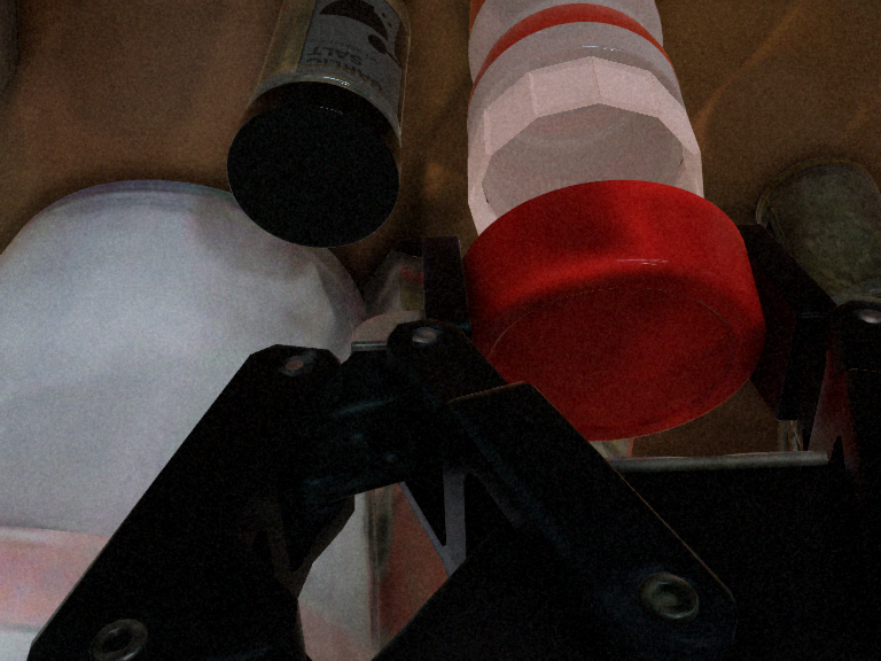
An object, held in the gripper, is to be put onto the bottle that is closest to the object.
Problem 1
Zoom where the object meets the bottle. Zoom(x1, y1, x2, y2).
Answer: zoom(330, 0, 790, 460)
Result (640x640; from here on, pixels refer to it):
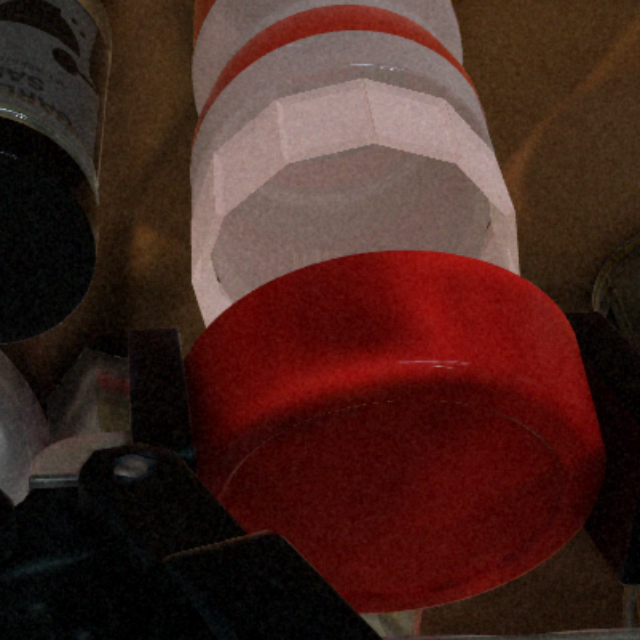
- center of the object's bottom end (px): (372, 397)
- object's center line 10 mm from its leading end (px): (380, 454)
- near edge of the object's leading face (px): (346, 251)
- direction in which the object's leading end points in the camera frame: [0.01, -0.79, 0.62]
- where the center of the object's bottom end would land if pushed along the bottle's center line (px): (356, 302)
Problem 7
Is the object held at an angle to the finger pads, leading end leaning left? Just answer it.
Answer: no
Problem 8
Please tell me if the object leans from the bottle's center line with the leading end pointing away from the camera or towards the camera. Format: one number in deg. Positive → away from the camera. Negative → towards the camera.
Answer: -6.6
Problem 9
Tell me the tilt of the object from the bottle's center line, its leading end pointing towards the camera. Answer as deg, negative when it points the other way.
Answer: 6.6
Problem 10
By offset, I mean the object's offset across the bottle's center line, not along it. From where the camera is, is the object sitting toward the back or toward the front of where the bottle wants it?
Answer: back
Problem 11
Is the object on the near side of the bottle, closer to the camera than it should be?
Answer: No
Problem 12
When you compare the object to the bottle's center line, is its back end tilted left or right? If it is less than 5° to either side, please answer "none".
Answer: none
